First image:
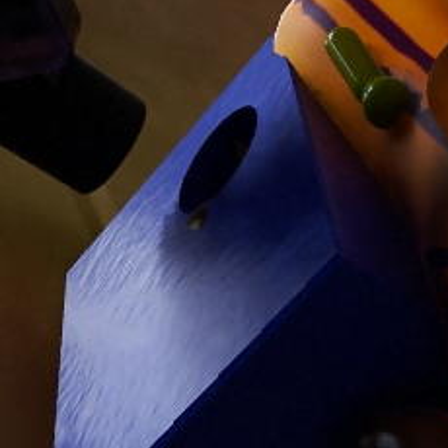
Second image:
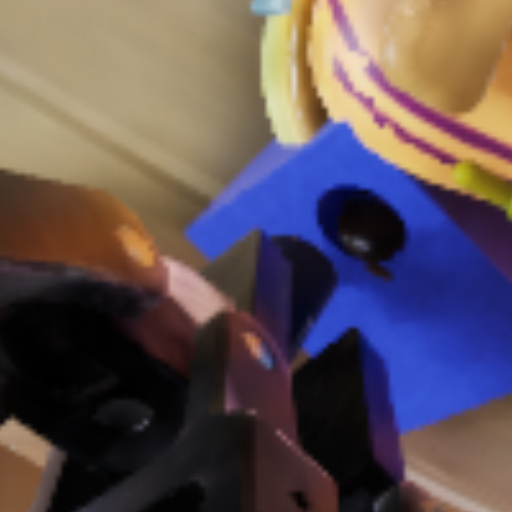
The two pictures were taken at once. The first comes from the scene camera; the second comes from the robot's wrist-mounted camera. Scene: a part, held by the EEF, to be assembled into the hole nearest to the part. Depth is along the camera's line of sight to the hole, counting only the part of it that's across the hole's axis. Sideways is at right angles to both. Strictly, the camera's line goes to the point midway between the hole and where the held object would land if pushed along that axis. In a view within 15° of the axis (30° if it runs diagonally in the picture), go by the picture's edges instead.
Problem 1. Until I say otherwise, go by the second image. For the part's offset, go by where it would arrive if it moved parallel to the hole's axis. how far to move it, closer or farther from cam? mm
closer, 6.3 mm
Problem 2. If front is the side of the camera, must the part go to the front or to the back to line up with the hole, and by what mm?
To the front, 6.3 mm.
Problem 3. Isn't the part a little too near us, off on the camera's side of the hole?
No
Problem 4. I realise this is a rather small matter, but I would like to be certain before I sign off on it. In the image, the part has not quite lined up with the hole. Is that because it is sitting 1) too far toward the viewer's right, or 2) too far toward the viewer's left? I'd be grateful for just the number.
2
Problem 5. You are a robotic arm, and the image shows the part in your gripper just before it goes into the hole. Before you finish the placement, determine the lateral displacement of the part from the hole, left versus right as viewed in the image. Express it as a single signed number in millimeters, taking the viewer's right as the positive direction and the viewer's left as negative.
-4.8 mm
